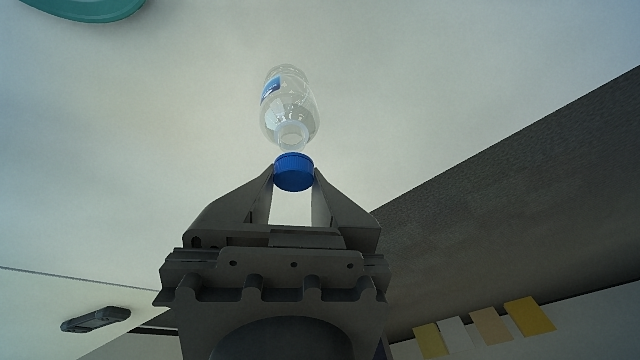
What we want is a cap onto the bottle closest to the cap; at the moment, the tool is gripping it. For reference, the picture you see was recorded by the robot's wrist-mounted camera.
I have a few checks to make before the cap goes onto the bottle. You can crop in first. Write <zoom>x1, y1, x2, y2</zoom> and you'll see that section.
<zoom>240, 100, 350, 210</zoom>
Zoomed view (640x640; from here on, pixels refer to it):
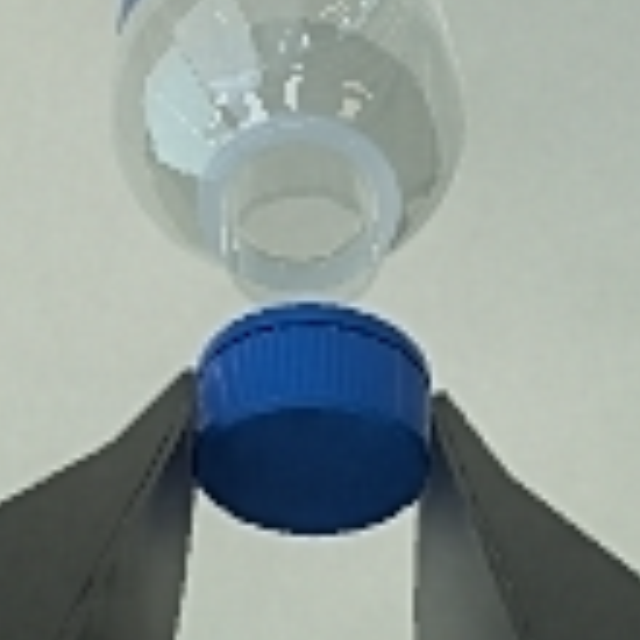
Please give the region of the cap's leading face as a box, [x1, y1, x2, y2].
[197, 301, 430, 449]
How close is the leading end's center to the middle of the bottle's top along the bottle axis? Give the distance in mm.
32 mm
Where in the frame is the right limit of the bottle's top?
(384, 249)
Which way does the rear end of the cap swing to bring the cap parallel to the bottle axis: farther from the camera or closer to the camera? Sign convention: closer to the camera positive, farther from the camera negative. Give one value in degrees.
10
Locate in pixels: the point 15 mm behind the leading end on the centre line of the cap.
(312, 475)
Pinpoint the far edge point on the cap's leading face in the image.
(323, 449)
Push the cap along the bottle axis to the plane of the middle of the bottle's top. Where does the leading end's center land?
(302, 242)
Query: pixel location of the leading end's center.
(315, 381)
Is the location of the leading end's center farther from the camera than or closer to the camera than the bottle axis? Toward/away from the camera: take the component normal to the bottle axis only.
closer
